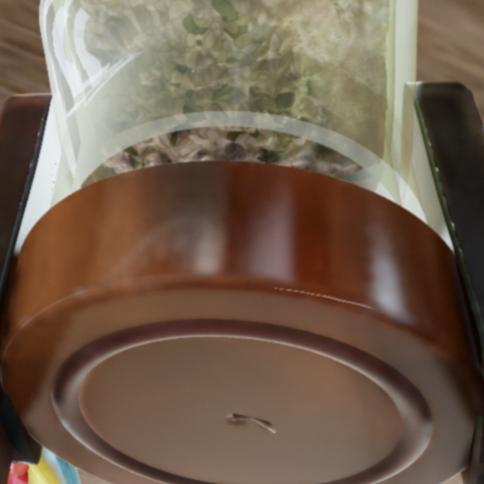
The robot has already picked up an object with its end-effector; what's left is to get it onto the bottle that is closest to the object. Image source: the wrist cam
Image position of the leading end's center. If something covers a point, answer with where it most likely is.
(233, 301)
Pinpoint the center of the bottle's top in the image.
(231, 251)
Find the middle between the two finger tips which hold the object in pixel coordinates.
(230, 131)
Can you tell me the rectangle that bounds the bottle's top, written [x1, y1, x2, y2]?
[48, 111, 429, 362]
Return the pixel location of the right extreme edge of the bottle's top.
(430, 258)
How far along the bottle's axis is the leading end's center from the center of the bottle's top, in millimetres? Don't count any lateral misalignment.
3 mm
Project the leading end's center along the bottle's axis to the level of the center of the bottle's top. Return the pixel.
(233, 277)
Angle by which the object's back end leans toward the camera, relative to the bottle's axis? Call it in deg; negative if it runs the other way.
-5
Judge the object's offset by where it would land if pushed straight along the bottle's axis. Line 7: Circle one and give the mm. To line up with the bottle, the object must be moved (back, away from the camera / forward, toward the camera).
Forward, toward the camera, 4 mm
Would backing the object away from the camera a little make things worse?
Yes
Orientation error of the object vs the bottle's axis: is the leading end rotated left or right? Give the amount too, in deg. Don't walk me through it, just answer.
0 degrees
